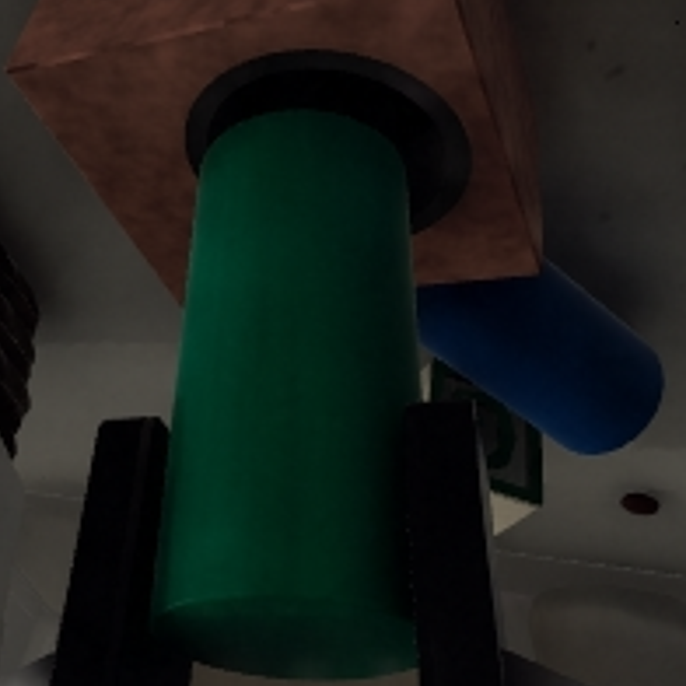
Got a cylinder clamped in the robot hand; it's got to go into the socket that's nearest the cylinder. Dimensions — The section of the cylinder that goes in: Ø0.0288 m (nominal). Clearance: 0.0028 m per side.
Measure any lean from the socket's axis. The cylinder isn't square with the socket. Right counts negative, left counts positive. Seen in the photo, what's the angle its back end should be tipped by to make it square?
7°
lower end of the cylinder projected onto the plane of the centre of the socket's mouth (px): (305, 157)

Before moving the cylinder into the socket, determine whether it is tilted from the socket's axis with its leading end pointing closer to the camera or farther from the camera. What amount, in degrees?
0°
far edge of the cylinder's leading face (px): (292, 241)
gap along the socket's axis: 4.3 mm
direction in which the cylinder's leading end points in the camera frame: [0.07, -0.75, 0.66]
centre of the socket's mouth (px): (324, 159)
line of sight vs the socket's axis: 48°

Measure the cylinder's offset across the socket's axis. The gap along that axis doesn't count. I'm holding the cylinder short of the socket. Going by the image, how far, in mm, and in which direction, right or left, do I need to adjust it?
2.6 mm, right
